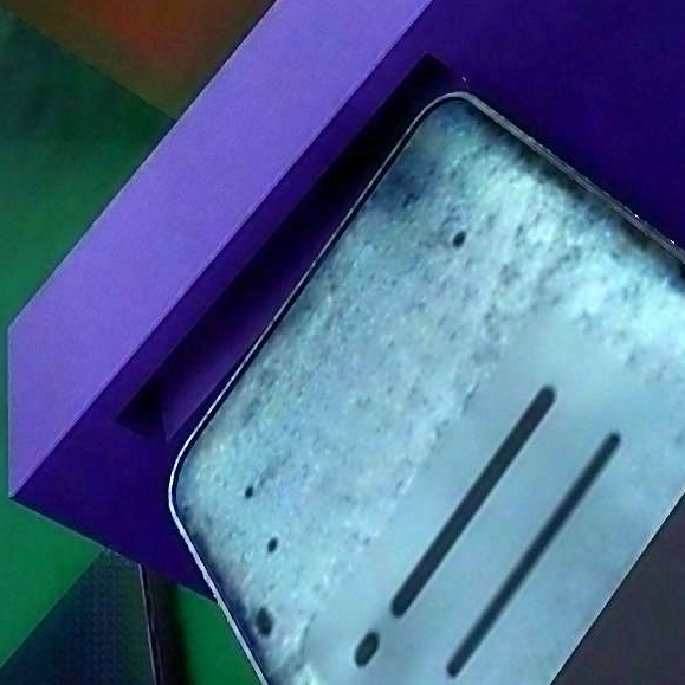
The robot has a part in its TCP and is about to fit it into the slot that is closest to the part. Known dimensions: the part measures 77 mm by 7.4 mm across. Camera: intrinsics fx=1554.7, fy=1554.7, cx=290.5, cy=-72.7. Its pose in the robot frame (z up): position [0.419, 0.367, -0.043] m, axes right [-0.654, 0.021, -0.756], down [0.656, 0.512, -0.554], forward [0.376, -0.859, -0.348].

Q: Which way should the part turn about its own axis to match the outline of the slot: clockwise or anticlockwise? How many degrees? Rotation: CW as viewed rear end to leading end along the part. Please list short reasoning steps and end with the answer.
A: Across its leading end, its midline runs from [186, 472] to [446, 106]
Matched to the slot, that would run from [188, 473] to [444, 104]
So it's rolled about 1° clockwise
Final answer: anticlockwise, 1°

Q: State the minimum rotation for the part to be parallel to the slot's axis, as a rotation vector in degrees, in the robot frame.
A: [8, 2, -11]

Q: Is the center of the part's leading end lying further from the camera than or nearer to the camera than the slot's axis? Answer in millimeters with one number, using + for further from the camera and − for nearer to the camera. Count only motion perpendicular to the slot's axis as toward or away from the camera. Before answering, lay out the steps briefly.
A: Leading end at [316, 289], slot at [290, 256]
Gap along the axis ≈ 9.0 mm
Pushed straight in, it lands at [305, 257]
Its miss has a component of 5.8 px further from the camera
Scale that way ≈ 5.32 px/mm
Offset = 5.8 / 5.32 = 1.1 mm
Final answer: 1.1

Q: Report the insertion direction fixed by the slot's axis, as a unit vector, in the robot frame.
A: [0.23, -0.97, 0.00]

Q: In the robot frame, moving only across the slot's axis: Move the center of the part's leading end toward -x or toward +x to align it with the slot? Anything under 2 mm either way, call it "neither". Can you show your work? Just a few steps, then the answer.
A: Move to the right ≈ -2.3 mm, along [-0.80, -0.19, -0.57]
Move further from the camera ≈ -1.1 mm, along [0.55, 0.13, -0.82]
x: -2.3 × -0.8 + -1.1 × 0.55 = 1.2 mm
Final answer: neither

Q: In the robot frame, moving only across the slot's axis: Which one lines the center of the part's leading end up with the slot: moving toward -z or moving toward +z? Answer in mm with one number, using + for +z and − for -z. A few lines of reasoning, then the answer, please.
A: Move to the right ≈ -2.3 mm, along [-0.80, -0.19, -0.57]
Move further from the camera ≈ -1.1 mm, along [0.55, 0.13, -0.82]
z: -2.3 × -0.57 + -1.1 × -0.82 = 2.2 mm
Final answer: 2.2

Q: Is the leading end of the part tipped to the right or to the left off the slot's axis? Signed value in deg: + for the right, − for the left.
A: -14

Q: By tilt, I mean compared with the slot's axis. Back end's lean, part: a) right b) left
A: a

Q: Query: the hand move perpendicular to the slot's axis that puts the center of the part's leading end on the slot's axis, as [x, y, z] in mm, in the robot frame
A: [1.2, 0.3, 2.2]
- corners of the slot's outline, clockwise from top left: [426, 52], [474, 85], [163, 447], [113, 420]
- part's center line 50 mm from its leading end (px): [477, 478]
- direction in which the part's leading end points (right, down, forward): [-0.39, -0.27, 0.88]
